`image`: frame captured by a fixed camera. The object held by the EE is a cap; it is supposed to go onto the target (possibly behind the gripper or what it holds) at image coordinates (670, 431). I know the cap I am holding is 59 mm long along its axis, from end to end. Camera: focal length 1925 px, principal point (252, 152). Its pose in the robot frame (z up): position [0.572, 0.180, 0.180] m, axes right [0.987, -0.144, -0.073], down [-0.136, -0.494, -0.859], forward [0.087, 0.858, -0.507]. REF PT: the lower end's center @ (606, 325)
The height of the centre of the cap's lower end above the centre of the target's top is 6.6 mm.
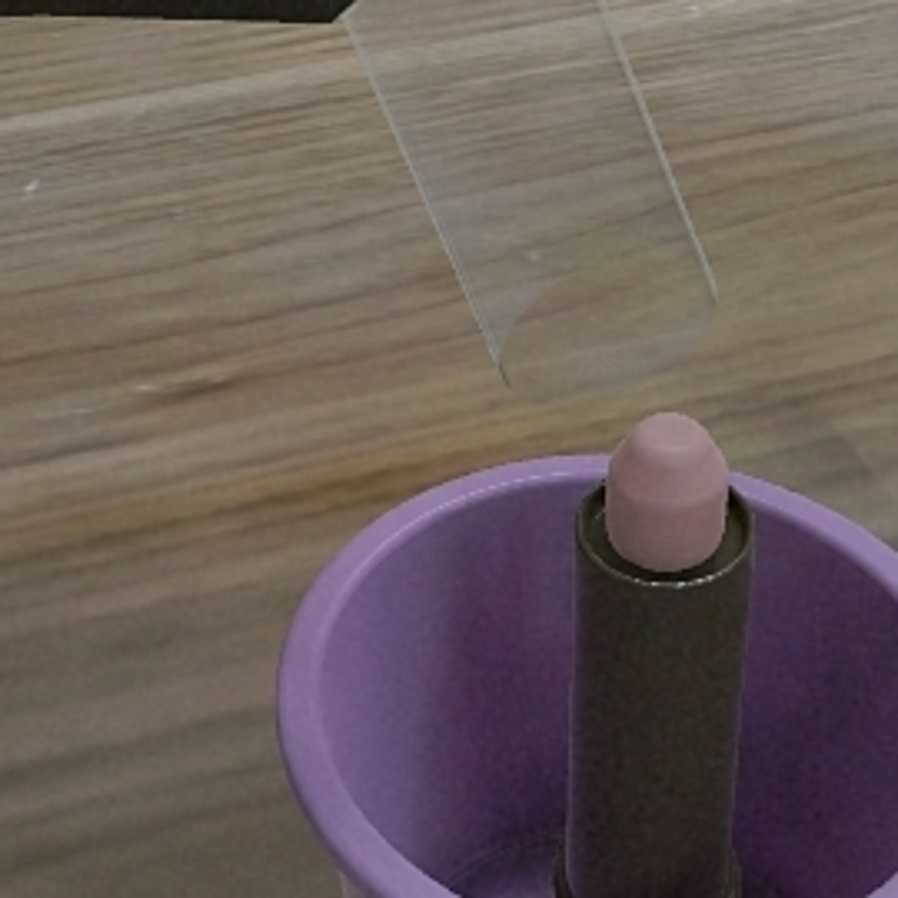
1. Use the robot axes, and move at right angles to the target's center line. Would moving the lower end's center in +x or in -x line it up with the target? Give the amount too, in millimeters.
+x, 3.5 mm
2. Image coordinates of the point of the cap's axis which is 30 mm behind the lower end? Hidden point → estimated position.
(477, 26)
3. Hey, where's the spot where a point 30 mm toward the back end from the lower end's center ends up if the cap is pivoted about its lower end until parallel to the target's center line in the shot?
(613, 7)
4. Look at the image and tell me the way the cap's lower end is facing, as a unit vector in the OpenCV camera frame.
[0.41, 0.82, 0.41]
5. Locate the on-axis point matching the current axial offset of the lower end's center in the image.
(673, 368)
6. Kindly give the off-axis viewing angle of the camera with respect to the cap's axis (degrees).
57 degrees
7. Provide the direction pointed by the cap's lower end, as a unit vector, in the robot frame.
[0.33, -0.11, -0.94]
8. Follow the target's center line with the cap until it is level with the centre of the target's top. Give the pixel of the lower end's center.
(604, 387)
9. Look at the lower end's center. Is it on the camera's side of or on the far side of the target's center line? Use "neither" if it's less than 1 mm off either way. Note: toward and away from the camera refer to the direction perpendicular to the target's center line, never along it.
Far side
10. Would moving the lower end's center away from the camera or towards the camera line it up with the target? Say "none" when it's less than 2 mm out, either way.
Towards
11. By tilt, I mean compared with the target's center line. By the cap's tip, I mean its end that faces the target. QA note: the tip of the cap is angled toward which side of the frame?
Right
